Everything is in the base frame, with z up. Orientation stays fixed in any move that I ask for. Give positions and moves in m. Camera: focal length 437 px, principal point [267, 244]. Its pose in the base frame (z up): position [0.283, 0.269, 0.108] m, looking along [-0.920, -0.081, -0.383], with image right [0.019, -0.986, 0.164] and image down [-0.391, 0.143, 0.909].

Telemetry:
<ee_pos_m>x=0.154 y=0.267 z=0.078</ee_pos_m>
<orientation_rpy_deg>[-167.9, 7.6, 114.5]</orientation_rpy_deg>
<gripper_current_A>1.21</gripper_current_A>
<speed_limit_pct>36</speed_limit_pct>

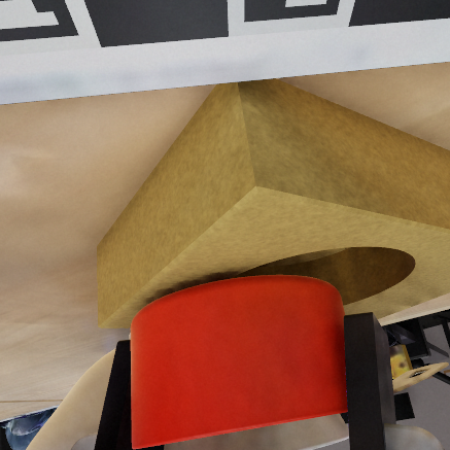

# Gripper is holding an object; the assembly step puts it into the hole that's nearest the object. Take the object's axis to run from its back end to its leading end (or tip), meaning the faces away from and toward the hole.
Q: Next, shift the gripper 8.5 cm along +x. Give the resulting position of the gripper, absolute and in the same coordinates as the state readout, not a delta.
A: x=0.239 y=0.267 z=0.078
